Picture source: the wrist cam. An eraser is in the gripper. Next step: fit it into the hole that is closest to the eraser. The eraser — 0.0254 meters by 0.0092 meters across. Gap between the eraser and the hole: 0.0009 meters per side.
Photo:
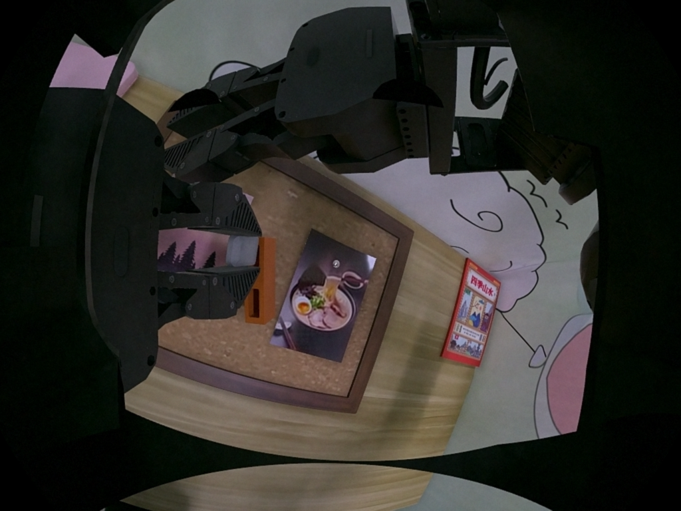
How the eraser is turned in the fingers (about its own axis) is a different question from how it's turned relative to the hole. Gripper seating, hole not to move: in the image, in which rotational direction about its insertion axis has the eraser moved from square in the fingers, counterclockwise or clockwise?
Clockwise
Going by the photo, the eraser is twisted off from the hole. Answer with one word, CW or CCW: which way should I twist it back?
CCW
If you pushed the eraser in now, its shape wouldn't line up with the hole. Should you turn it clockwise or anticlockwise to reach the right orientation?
Turn it anticlockwise.
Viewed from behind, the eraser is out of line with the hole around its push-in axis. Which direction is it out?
Clockwise
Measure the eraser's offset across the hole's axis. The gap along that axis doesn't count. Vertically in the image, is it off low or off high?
High
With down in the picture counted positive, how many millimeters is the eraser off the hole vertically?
-8.8 mm
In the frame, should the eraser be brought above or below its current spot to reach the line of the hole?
Below
